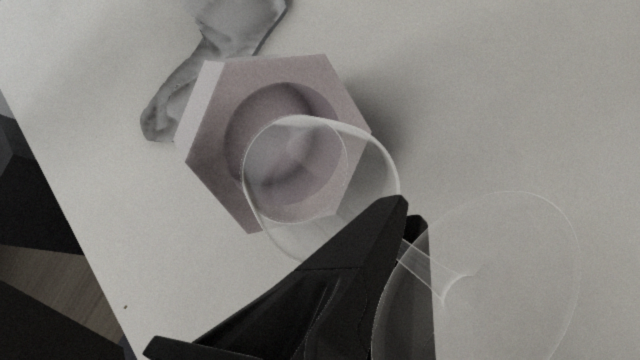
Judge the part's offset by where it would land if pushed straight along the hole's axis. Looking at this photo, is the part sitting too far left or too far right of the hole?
It's sitting too far right.

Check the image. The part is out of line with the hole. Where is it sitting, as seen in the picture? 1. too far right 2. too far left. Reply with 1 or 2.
1

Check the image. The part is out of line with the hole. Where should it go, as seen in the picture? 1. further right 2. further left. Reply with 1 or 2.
2

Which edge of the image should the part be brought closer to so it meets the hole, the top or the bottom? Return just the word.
top

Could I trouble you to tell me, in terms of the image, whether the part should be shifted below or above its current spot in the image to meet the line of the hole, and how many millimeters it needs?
Above, 12 mm

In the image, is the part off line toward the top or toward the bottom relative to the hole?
Toward the bottom
